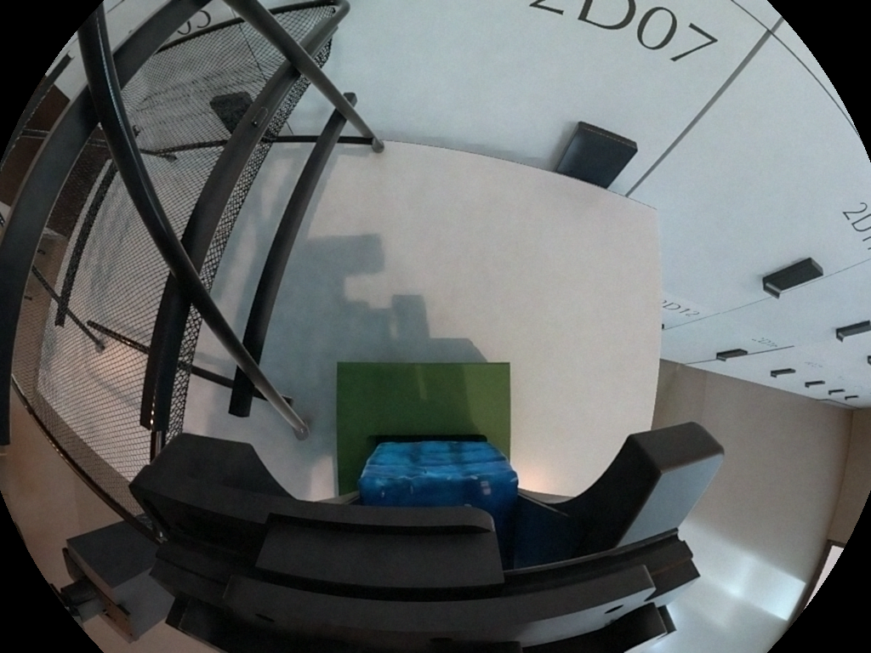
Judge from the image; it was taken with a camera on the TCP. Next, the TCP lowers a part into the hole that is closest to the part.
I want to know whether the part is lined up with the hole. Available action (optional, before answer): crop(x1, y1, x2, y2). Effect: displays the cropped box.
crop(300, 360, 560, 620)
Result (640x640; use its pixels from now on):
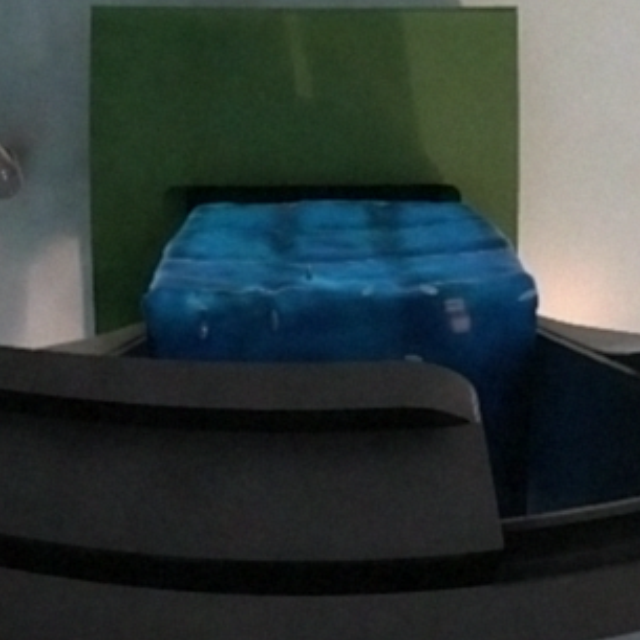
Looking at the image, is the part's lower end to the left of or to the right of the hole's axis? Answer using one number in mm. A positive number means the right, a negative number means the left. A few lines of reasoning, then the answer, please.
Leading end at (334, 323), hole at (311, 319)
Gap along the axis ≈ 3.4 mm
Pushed straight in, it lands at (334, 319)
Its miss has a component of 22.5 px to the right
Scale that way ≈ 4.43 px/mm
Offset = 22.5 / 4.43 = 5.1 mm
Answer: +5.1
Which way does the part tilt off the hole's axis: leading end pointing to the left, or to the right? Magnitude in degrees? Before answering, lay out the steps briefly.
Leading end at (334, 323)
20 mm back along its center line: (336, 357)
If it were straight, that would be at (335, 355)
The difference has a component of 0.8 px to the right
At about 5.06 px/mm, that's 0.8 / 5.06 = 0.2 mm
Its back end leans asin(0.2 / 20) = 1° that way, so its leading end points to the left
Answer: left, 1 degree
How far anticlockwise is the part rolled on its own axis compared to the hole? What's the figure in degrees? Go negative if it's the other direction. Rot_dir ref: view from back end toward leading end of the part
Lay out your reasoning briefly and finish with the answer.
Across its leading end, its midline runs from (199, 322) to (469, 317)
Matched to the hole, that would run from (198, 321) to (469, 319)
So it's rolled about 1° anticlockwise
Answer: +1
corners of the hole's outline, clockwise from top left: (162, 181), (461, 182), (455, 435), (171, 433)
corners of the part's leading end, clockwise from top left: (194, 200), (470, 195), (467, 426), (206, 432)
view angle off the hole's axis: 19 degrees
